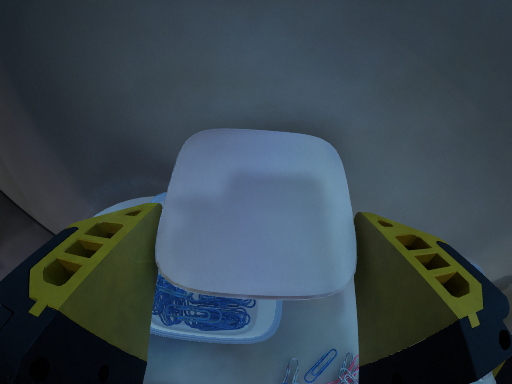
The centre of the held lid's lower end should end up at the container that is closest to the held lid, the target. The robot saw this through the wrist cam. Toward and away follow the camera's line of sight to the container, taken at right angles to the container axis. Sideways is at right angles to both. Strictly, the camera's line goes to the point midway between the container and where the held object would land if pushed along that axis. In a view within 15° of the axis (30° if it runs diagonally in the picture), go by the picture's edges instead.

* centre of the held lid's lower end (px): (259, 204)
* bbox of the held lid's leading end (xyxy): [151, 134, 356, 297]
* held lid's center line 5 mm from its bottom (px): (259, 198)
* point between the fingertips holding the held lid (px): (258, 217)
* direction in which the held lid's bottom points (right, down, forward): [-0.05, 0.52, 0.85]
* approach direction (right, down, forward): [-0.27, 0.55, 0.79]
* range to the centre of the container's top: 11.4 cm
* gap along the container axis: 27 mm
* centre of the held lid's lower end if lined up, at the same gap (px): (215, 241)
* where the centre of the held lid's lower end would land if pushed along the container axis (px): (244, 230)
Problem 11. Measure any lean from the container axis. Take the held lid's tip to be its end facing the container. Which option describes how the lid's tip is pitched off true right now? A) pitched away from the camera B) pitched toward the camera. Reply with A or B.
A
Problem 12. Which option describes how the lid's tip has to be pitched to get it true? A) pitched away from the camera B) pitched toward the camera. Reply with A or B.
B
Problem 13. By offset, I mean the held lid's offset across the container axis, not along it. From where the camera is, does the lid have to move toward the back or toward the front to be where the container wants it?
front
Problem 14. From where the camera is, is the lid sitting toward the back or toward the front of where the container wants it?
back
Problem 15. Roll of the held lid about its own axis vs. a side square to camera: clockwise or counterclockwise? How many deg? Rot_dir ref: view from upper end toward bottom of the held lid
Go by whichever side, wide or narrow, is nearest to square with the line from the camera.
counterclockwise, 4°
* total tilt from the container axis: 14°
